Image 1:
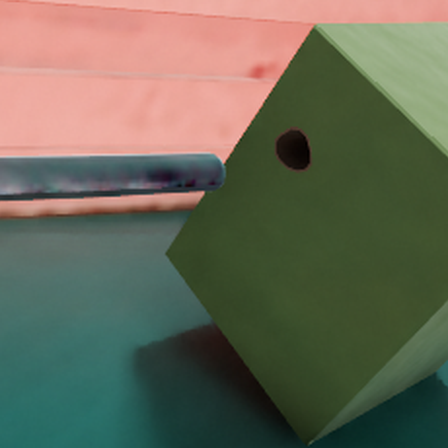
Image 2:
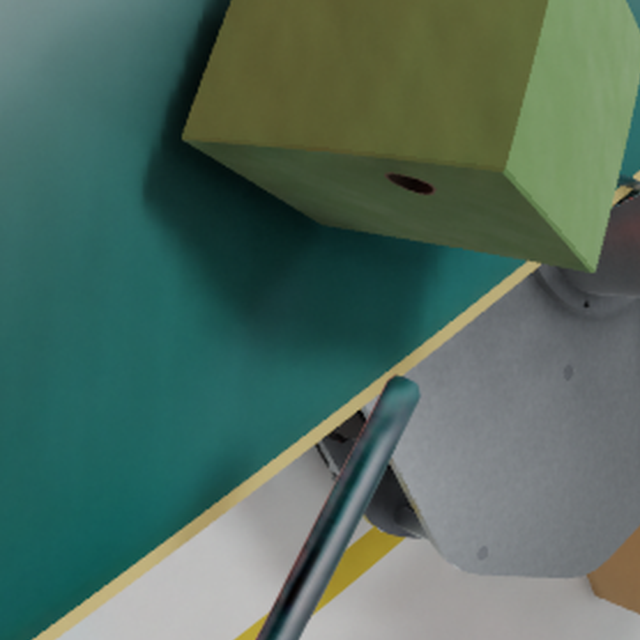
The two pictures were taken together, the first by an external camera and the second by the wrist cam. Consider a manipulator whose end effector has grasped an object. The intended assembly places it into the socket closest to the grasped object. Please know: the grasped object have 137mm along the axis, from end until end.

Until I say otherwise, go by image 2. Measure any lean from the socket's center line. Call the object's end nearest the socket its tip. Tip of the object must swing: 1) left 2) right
1
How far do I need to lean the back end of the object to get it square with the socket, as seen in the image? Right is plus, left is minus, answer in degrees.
9°
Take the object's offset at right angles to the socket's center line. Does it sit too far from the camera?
Yes.
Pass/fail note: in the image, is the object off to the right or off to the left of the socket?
Off to the right
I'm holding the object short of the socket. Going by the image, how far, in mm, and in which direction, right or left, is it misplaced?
8 mm, right
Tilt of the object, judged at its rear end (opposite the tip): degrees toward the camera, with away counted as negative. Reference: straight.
8°
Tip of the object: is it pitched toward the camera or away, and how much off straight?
Away, 8°
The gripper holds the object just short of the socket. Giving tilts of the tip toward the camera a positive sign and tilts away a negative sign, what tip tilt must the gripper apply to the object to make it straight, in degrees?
+8°
